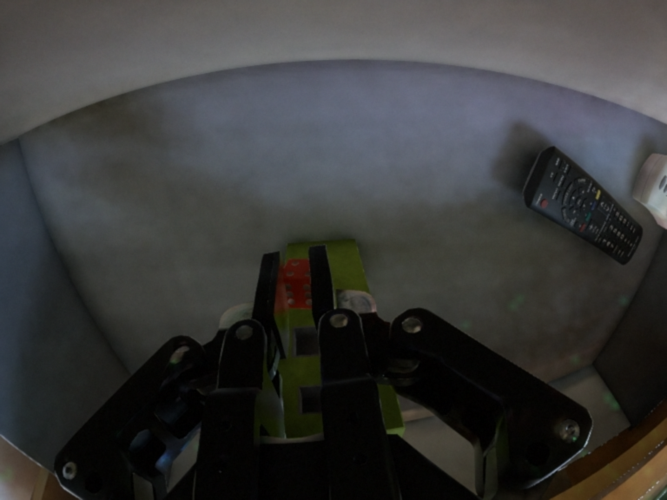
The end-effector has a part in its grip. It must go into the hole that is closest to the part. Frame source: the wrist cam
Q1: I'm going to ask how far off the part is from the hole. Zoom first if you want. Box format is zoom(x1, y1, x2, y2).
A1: zoom(230, 240, 370, 380)
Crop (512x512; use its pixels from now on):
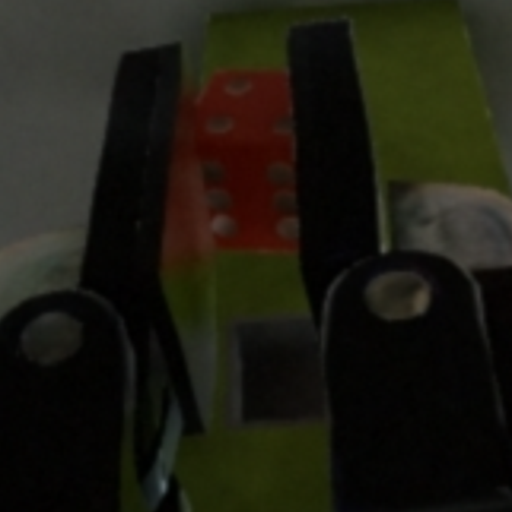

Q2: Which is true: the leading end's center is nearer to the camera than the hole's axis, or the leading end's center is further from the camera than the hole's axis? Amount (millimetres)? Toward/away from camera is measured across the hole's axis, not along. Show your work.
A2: Leading end at [279, 212], hole at [301, 366]
Gap along the axis ≈ 26.8 mm
Pushed straight in, it lands at [298, 368]
Its miss has a component of 1.7 px nearer to the camera
Scale that way ≈ 5.75 px/mm
Offset = 1.7 / 5.75 = 0.3 mm
=> 0.3 mm nearer

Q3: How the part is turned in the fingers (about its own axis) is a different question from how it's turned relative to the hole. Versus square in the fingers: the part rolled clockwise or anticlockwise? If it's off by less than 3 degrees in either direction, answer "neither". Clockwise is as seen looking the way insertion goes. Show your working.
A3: Across its leading end, its midline runs from [217, 209] to [343, 214]
Square in the fingers, that would run from [215, 219] to [344, 203]
So it's rolled about 15° clockwise
=> Clockwise

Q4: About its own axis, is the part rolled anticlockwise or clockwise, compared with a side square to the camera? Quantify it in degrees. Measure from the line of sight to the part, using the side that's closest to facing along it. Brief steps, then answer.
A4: Across its leading end, its midline runs from [217, 209] to [343, 214]
Square to the camera, that would run from [215, 224] to [343, 199]
So it's rolled about 21° clockwise
=> 21 degrees clockwise

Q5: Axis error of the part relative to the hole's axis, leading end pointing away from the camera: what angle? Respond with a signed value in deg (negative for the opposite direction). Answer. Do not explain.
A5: -2

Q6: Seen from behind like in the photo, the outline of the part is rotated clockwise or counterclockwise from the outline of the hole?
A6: clockwise

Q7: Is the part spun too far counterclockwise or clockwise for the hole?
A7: Clockwise
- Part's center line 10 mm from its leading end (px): [265, 140]
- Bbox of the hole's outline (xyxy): [232, 314, 373, 422]
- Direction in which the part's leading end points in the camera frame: [0.10, 0.86, 0.50]
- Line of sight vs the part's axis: 52 degrees
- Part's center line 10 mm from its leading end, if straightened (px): [271, 141]
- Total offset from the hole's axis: 0.5 mm
